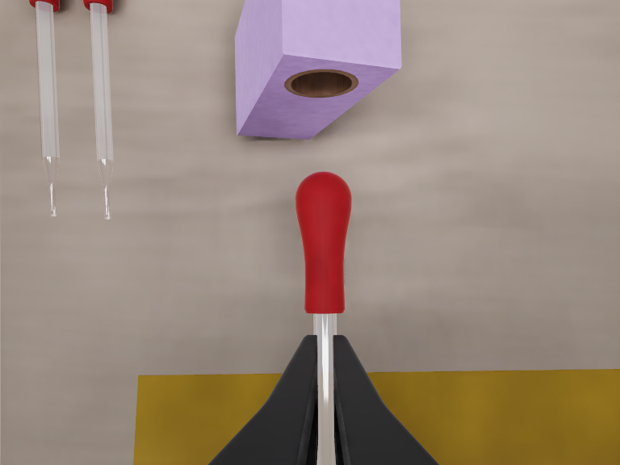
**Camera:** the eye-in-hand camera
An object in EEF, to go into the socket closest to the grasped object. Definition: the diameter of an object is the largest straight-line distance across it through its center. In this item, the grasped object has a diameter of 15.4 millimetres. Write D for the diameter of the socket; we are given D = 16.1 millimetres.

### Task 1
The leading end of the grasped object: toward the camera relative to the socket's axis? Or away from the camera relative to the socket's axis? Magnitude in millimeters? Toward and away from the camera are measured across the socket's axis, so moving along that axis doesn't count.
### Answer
4.7 mm away
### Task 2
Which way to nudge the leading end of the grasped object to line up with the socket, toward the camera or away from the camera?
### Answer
Toward
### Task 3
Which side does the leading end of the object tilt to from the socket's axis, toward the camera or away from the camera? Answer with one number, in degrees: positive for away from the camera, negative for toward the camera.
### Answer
6.7
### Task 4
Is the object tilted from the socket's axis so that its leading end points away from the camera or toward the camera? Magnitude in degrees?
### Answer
6.7 degrees away
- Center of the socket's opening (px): [321, 84]
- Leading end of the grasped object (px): [322, 172]
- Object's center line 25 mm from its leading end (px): [324, 264]
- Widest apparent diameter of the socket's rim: 62 px
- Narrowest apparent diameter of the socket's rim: 24 px
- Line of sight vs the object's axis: 73.7 degrees
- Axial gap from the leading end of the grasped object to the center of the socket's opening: 22.3 mm
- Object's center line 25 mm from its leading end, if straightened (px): [325, 264]
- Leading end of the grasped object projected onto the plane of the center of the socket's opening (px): [321, 91]
